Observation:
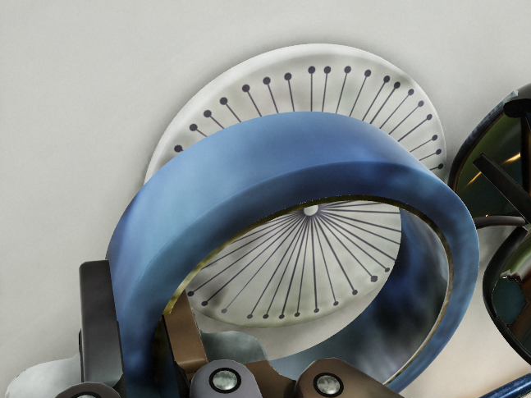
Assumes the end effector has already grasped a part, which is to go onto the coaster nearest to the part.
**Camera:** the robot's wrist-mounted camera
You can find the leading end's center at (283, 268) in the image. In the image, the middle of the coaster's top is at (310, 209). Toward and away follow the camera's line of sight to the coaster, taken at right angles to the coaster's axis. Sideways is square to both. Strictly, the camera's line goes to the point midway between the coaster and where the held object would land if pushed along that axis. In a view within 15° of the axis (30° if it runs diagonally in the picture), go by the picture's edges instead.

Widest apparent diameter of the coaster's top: 325 px
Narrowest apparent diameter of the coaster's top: 255 px
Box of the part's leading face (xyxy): [103, 111, 429, 384]
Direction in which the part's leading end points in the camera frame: [-0.37, -0.54, 0.76]
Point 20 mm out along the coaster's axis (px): (334, 245)
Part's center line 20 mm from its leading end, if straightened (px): (309, 316)
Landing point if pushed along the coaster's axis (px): (260, 223)
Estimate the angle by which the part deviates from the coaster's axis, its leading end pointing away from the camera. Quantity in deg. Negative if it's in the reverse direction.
-1
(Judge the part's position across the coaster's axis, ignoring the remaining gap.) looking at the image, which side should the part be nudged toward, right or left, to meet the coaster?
right
